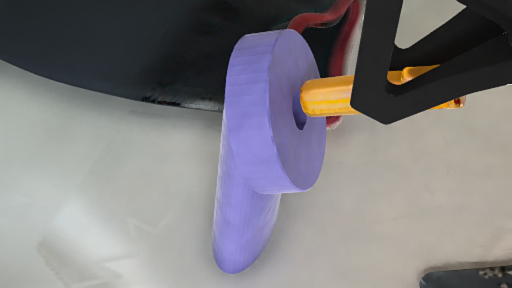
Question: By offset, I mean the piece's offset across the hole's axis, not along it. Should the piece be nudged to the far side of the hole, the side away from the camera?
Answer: No
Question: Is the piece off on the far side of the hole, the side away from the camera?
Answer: Yes
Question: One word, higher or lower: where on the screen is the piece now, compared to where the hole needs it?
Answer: higher
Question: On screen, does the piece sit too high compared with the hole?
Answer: Yes
